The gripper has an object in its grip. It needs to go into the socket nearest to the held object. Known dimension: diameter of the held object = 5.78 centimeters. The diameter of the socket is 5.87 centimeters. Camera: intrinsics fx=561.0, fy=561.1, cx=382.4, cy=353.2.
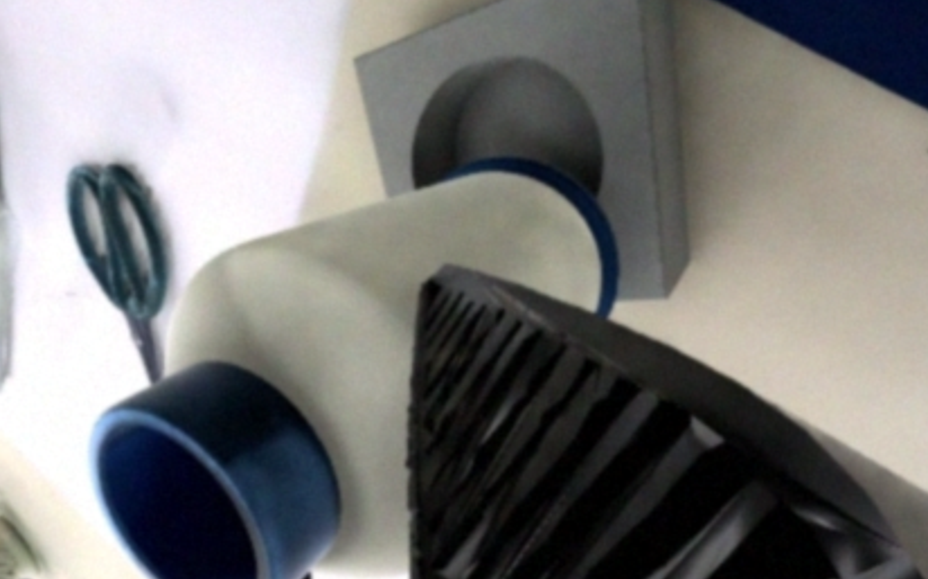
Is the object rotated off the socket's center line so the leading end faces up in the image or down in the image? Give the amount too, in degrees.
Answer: 0°

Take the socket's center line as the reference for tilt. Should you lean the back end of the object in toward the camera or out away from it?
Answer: away

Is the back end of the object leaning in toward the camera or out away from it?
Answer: toward
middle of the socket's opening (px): (497, 170)
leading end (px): (503, 270)
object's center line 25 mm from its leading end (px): (468, 297)
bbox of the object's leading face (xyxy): [407, 156, 619, 370]
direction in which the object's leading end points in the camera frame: [0.49, -0.37, 0.79]
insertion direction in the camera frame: [0.57, -0.41, 0.71]
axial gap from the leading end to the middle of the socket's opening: 22.3 mm
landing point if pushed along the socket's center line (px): (535, 247)
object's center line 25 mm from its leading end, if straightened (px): (459, 303)
